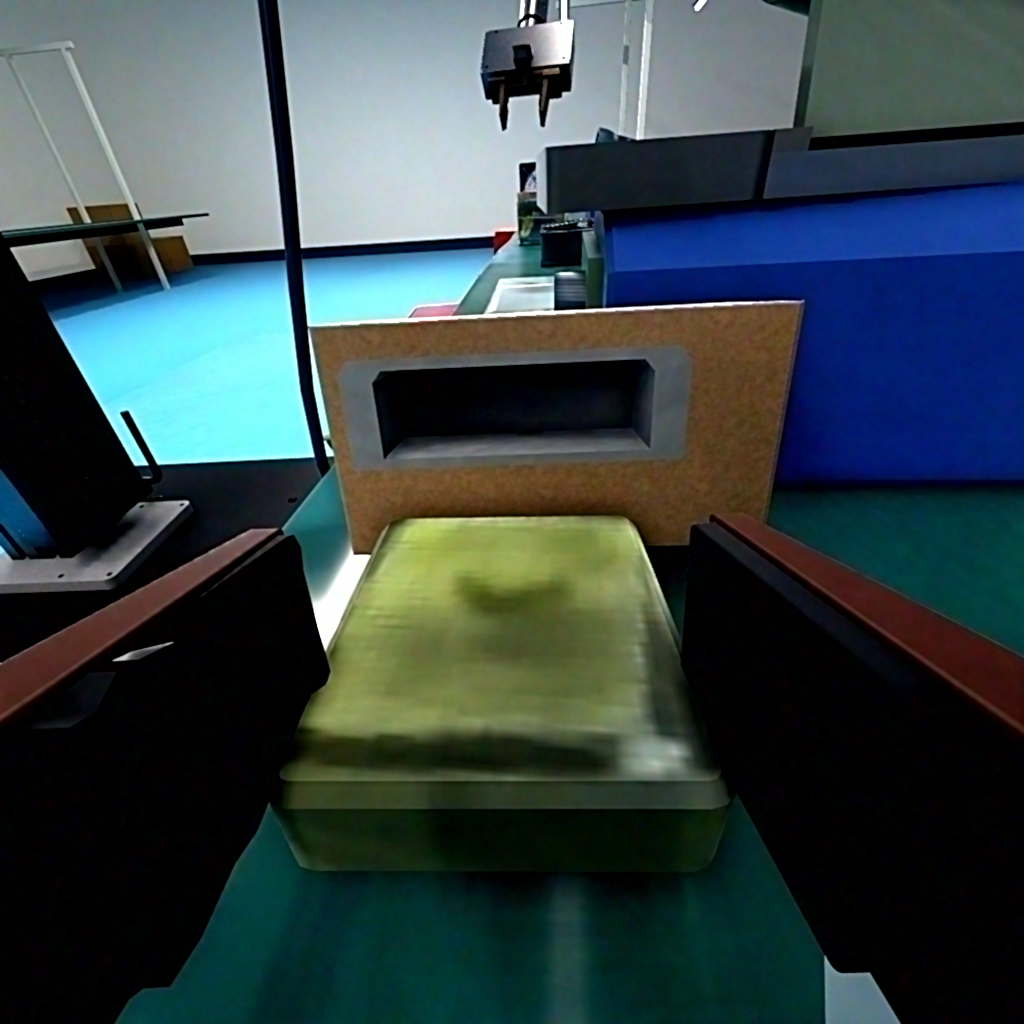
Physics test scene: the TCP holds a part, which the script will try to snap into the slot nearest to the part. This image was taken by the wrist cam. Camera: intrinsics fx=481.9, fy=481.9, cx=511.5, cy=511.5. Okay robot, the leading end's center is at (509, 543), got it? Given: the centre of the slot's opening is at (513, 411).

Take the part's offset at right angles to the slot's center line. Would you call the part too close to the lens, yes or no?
No
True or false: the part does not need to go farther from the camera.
True
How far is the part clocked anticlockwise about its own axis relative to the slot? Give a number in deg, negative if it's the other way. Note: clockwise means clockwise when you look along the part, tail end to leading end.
-1
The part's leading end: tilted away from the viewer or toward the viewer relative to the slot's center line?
toward
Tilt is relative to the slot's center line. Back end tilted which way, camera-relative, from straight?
Away from the camera.
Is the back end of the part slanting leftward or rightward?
It slants rightward.
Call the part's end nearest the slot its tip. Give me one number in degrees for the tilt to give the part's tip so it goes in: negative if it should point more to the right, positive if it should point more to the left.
-2°
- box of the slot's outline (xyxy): [370, 358, 656, 459]
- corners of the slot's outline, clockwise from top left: (370, 371), (656, 358), (650, 449), (384, 459)
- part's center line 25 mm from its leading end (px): (506, 616)
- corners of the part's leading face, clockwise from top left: (389, 516), (628, 512), (622, 569), (399, 571)
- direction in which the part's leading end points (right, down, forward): [0.02, -0.49, 0.87]
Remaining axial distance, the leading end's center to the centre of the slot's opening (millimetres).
Can't tell exactly when looking along the axis: about 0 to 7 mm. A side view would settle it.
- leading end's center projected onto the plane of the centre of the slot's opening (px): (509, 538)
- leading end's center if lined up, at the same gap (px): (512, 413)
